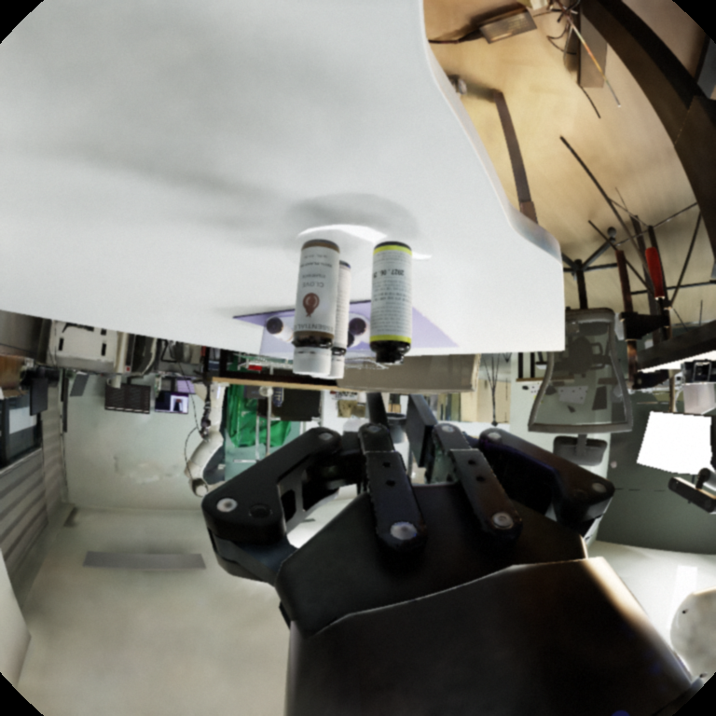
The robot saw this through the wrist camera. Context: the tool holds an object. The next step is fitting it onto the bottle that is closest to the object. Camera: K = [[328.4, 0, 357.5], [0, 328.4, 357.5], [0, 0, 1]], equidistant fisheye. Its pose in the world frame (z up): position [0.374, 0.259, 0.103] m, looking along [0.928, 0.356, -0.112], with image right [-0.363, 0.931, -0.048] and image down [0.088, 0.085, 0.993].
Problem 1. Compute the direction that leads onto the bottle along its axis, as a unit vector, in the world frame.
[0.00, 0.00, -1.00]

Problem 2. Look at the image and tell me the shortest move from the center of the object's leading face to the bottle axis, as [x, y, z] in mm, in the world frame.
[2.4, -0.7, 0.0]

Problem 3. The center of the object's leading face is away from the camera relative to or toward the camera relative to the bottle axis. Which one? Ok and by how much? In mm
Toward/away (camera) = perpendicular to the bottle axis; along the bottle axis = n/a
Hard to tell from this view: probably between 13 mm toward and 10 mm away. A closer look or another angle would help.

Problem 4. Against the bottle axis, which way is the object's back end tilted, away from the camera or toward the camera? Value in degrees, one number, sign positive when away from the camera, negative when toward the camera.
6

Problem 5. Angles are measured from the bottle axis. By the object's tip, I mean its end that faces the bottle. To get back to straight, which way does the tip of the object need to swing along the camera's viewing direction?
Away from the camera

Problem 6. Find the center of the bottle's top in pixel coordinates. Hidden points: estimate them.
[389, 363]

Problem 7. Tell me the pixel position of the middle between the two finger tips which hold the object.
[392, 410]

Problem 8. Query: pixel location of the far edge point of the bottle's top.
[389, 364]

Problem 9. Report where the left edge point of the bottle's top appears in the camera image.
[375, 362]

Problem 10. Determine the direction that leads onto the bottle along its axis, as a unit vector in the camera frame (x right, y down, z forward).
[0.05, -0.99, 0.11]

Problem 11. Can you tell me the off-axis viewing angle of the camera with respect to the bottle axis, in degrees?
84 degrees

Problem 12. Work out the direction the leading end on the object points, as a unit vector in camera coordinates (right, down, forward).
[0.05, -1.00, 0.00]

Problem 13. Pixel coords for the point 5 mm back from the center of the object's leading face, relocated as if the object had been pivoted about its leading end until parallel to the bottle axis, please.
[390, 424]

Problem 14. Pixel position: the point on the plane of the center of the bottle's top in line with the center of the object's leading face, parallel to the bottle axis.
[392, 363]

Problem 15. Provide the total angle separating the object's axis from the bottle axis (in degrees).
6 degrees
